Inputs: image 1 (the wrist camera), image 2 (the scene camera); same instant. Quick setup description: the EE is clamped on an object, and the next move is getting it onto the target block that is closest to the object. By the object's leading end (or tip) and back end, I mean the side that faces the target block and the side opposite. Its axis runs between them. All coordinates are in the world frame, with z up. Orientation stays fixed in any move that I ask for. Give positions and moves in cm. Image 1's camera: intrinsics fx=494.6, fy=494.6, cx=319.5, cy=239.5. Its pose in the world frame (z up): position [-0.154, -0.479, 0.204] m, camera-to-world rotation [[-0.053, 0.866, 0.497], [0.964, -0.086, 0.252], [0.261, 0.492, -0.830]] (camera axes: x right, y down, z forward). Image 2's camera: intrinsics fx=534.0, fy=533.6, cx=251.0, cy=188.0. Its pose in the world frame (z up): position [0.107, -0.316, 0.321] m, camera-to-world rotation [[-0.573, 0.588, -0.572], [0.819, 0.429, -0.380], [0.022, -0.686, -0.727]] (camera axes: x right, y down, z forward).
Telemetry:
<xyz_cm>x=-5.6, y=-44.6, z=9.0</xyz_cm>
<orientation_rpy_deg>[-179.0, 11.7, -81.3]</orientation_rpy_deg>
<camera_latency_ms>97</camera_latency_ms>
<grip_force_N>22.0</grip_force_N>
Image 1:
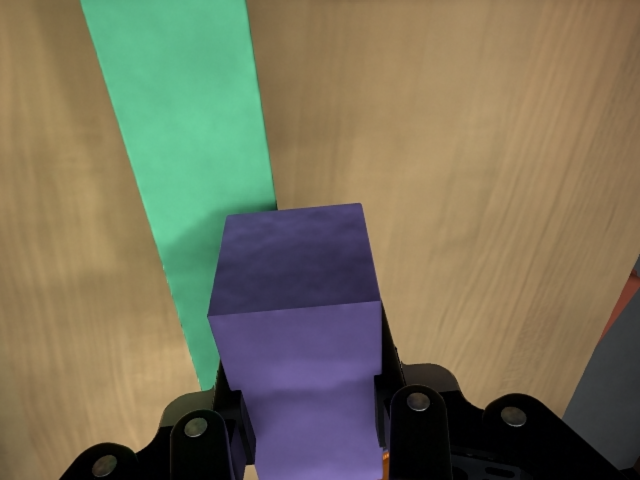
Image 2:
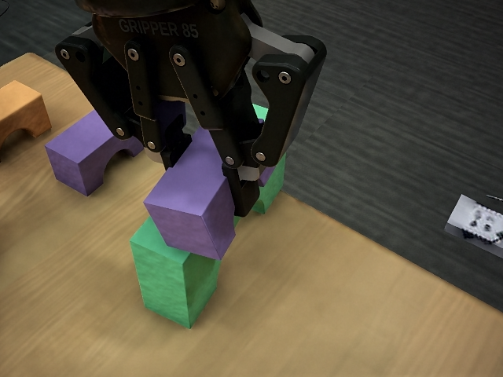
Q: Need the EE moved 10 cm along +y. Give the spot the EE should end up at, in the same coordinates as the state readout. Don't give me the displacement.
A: x=-5.6, y=-34.6, z=9.0
